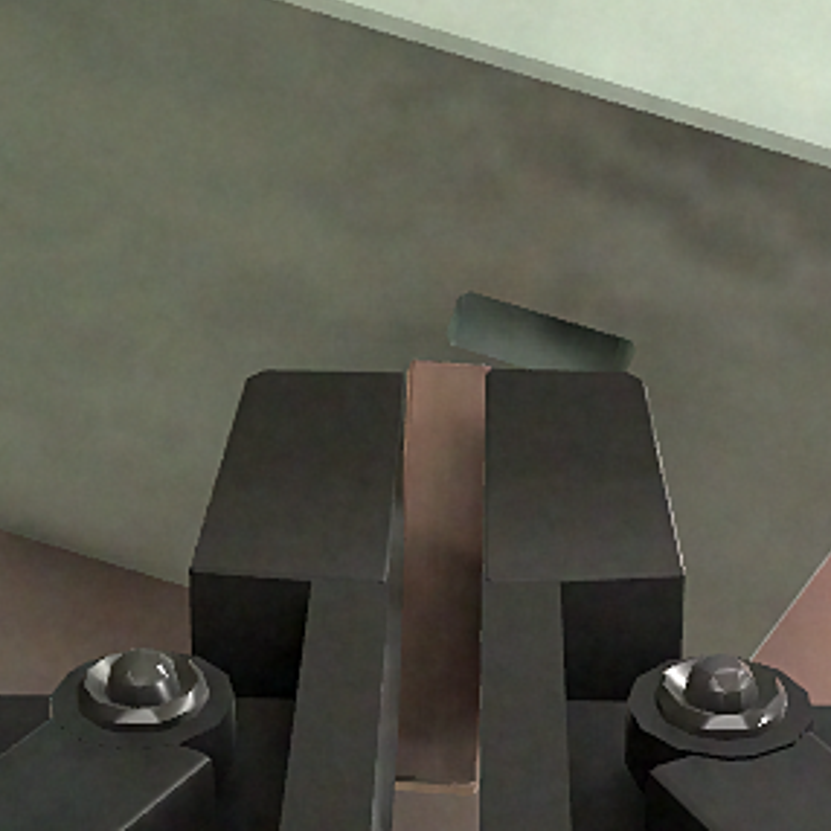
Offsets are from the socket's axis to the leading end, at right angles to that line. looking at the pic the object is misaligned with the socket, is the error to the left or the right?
to the left
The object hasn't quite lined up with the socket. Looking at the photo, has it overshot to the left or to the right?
It has overshot to the left.
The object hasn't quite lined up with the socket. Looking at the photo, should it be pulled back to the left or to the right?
It should be pulled back to the right.
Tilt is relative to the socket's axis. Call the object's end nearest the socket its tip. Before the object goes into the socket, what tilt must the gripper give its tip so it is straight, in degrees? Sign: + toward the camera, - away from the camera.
+3.3°
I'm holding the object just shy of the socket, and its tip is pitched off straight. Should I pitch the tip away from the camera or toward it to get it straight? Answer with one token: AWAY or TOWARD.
TOWARD
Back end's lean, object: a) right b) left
a
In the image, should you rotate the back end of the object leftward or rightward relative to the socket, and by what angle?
Leftward, 12.3°
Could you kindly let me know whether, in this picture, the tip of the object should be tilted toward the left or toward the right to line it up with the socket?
The tip should be tilted toward the right.
